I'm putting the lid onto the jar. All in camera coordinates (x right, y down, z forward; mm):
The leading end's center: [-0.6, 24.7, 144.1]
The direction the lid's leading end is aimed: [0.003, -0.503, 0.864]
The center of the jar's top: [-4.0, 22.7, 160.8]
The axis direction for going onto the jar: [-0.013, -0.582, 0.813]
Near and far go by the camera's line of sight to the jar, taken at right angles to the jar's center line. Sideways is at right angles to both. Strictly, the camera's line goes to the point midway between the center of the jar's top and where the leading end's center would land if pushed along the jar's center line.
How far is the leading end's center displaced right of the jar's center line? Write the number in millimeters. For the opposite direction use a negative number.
+3.2
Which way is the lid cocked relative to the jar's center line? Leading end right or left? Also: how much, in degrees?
1 degree right
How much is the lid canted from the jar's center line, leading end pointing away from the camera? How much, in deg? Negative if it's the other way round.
+5
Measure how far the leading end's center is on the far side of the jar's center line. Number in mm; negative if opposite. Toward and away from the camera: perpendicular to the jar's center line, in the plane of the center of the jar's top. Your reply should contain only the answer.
-8.1
